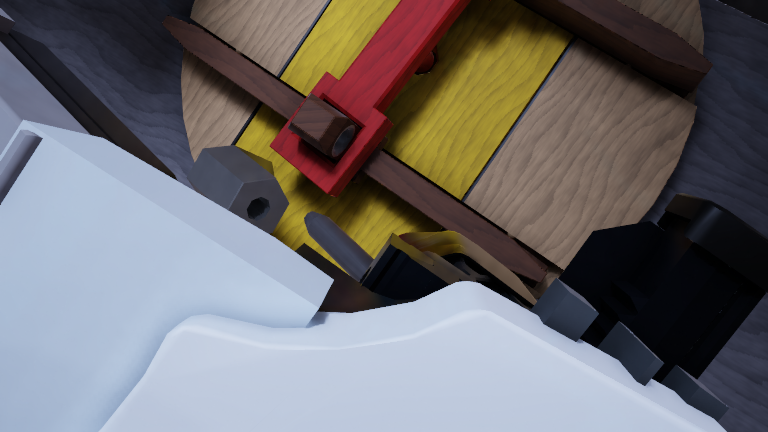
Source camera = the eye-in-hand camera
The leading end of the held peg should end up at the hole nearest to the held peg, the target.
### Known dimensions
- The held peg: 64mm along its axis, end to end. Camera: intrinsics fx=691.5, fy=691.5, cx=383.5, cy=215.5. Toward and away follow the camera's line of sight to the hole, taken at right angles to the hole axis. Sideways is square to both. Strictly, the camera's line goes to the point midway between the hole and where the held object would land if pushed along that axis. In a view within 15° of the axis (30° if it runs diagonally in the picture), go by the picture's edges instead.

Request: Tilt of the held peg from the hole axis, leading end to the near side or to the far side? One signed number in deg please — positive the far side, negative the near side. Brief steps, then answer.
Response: If it were straight, the held peg would be seen about 41° from end-on
It's seen about 48° from end-on
Its rear end leans 48 - 41 = 7° to the far side, so its leading end points to the near side
Answer: -7
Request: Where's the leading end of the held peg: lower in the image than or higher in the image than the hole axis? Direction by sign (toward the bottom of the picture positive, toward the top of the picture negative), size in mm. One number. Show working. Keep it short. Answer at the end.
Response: Leading end at [309, 216], hole at [258, 208]
Gap along the axis ≈ 24.9 mm
Pushed straight in, it lands at [268, 184]
Its miss has a component of 25.6 px toward the top of the picture
Scale that way ≈ 3.19 px/mm
Offset = 25.6 / 3.19 = 8.0 mm
Answer: -8.0
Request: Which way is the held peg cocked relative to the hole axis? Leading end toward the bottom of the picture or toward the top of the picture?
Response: Up
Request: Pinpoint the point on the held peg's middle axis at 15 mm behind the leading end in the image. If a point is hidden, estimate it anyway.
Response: [338, 245]
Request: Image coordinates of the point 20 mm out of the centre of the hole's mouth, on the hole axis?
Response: [289, 236]
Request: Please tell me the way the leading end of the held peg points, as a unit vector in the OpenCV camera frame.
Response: [-0.60, -0.52, 0.61]
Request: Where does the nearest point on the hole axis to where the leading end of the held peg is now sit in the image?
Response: [298, 243]
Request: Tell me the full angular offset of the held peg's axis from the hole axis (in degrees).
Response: 8
